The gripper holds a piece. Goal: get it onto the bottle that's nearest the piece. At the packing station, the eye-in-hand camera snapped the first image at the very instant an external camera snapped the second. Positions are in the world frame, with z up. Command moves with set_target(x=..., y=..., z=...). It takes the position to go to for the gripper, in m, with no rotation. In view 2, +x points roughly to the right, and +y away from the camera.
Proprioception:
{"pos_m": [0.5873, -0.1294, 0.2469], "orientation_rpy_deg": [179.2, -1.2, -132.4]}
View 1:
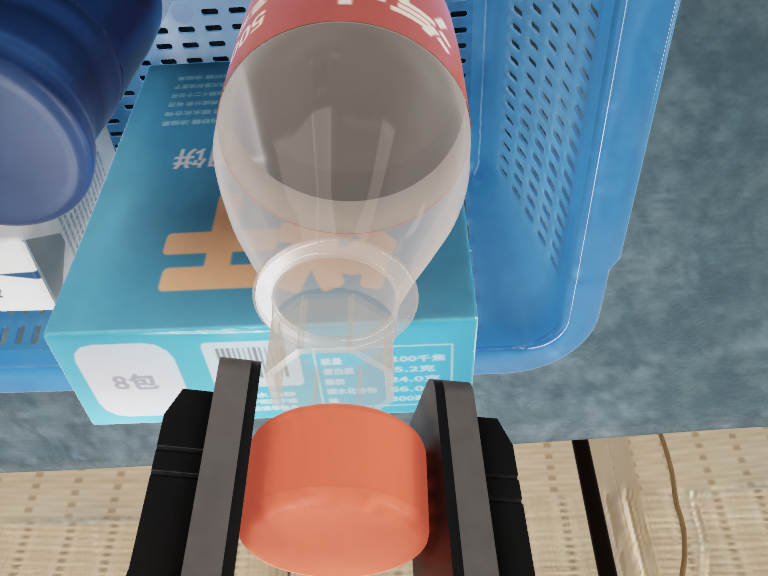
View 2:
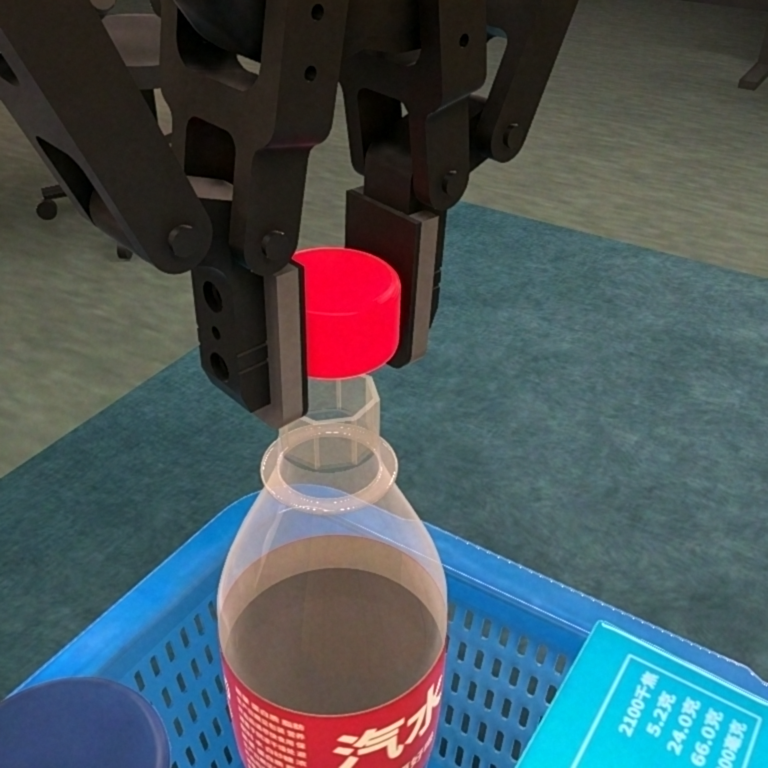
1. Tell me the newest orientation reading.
[179.2, -1.2, -132.4]
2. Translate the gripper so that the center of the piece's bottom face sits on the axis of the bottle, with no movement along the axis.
set_target(x=0.5863, y=-0.1310, z=0.2469)
